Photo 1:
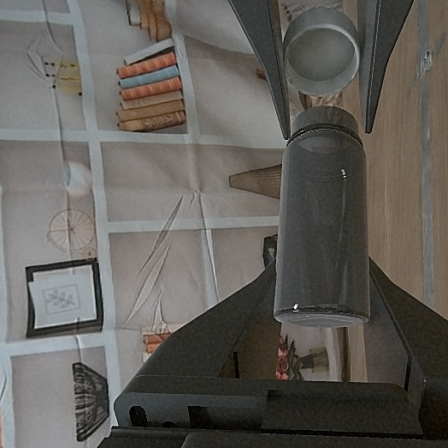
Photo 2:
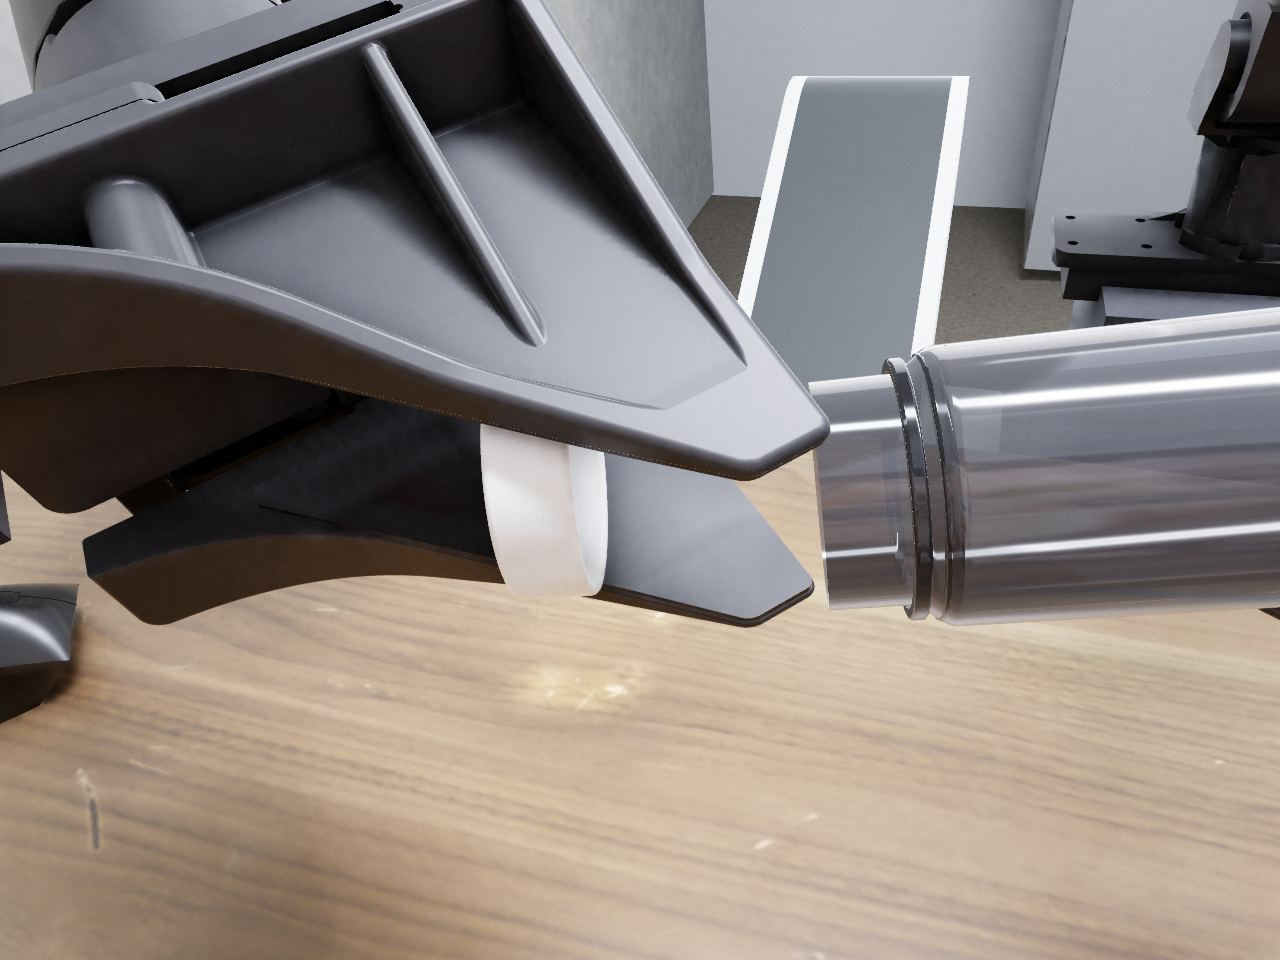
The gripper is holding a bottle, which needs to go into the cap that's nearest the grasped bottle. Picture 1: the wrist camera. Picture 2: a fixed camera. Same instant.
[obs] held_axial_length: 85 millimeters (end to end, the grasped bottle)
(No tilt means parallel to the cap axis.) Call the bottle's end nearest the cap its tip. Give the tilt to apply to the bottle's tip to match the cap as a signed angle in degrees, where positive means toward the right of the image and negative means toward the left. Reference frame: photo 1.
-4.3°
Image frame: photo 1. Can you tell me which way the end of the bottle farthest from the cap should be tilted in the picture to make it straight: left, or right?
Right
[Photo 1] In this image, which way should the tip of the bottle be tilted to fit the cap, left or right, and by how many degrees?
Left, 4.3 degrees
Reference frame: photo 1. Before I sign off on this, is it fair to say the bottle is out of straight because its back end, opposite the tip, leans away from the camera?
Yes
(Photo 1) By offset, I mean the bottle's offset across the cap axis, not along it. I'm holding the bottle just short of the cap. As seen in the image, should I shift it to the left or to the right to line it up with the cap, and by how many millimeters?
To the right, 0.8 mm
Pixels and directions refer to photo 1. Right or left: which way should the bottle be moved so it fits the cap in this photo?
right
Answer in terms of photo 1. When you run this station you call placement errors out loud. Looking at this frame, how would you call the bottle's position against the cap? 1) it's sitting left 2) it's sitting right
1
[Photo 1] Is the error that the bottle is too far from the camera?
Yes
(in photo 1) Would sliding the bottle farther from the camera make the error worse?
Yes
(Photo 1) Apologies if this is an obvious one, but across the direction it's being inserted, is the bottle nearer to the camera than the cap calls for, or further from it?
further
